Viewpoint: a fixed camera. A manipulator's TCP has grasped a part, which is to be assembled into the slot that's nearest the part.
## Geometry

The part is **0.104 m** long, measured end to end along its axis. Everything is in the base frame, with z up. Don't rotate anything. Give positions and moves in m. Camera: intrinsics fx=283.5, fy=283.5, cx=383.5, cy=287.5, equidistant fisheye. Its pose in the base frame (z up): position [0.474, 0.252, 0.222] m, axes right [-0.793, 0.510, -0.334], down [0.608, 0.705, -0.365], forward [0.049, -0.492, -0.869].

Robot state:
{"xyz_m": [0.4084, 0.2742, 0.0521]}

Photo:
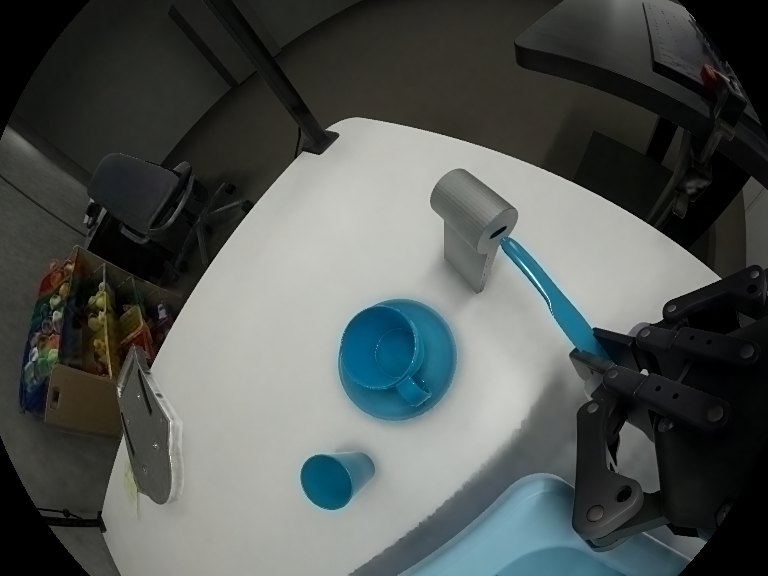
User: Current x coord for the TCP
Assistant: 0.4084
